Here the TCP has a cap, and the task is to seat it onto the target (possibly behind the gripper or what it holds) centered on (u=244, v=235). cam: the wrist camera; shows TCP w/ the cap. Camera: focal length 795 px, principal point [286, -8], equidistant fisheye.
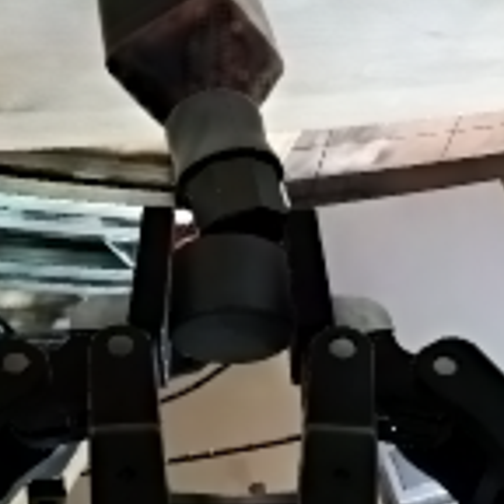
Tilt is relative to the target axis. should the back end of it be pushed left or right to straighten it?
right

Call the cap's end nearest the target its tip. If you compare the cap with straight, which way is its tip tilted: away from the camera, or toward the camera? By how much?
Away from the camera, 3 degrees

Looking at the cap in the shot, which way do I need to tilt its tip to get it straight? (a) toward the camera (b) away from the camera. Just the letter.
a

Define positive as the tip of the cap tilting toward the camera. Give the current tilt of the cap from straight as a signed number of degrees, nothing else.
-3

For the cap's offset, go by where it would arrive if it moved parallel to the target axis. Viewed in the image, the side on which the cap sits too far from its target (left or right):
Left

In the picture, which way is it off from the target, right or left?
left
